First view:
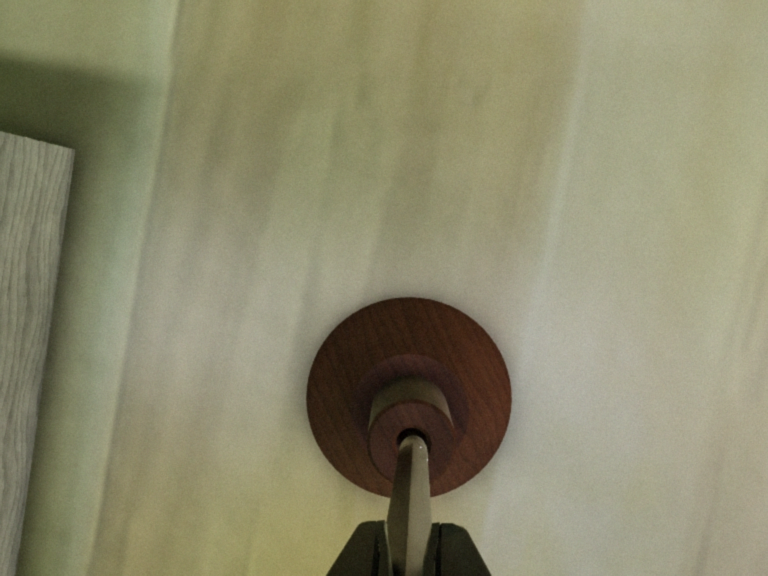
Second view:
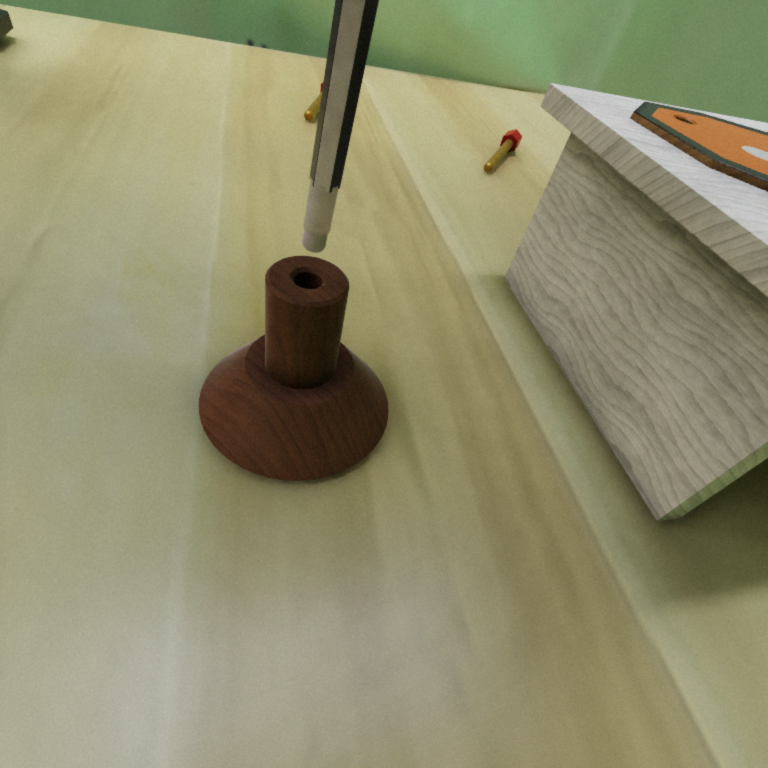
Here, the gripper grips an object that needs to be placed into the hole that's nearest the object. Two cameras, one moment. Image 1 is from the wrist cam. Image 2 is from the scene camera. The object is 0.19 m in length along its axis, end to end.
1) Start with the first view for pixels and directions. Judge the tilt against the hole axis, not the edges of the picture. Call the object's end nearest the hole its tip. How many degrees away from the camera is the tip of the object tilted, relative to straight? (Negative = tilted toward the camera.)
7.8°
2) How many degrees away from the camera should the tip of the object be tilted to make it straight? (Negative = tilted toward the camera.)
-7.8°
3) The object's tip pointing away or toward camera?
away
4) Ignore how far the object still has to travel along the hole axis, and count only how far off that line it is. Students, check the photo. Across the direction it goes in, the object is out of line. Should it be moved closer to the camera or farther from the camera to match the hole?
Farther
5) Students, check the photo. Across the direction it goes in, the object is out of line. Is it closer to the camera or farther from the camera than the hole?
Closer
